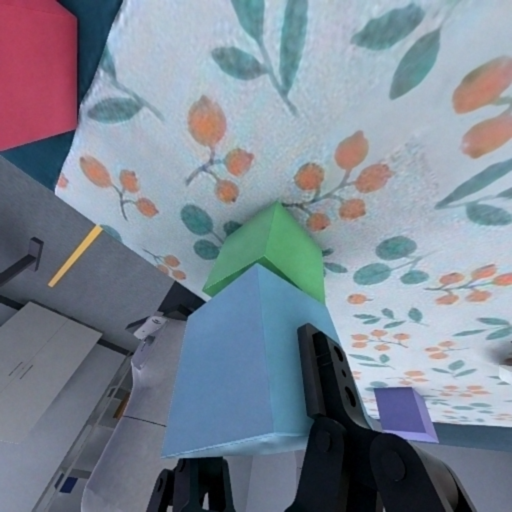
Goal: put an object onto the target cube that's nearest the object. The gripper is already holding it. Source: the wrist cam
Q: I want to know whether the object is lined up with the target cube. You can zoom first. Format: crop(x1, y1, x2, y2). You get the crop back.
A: crop(120, 170, 430, 480)
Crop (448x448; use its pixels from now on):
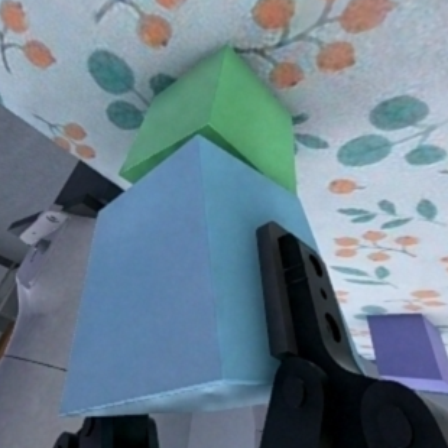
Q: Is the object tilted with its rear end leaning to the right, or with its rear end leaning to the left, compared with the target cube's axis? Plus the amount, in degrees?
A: 14° right
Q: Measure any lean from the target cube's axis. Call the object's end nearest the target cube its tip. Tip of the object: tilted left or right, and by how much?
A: Left by 14°
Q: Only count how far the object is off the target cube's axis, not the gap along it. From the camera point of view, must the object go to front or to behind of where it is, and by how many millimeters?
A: To behind, 7.3 mm
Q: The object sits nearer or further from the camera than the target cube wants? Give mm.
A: Nearer, 7.3 mm.
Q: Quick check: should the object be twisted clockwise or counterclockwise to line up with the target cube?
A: clockwise
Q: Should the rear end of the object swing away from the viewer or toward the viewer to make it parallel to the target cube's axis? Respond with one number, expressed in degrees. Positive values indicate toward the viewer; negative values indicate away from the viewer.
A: -2
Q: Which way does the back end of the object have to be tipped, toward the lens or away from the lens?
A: Away from the lens
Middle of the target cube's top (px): x=204, y=189
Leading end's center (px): x=200, y=204
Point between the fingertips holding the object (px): x=206, y=270
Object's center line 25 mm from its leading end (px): x=204, y=256
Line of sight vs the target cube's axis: 57°
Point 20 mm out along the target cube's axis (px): x=198, y=224
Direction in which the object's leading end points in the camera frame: [-0.07, -0.68, 0.73]
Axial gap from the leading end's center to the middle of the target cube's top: 13.3 mm
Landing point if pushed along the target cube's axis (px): x=204, y=181
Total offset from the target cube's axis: 7.3 mm
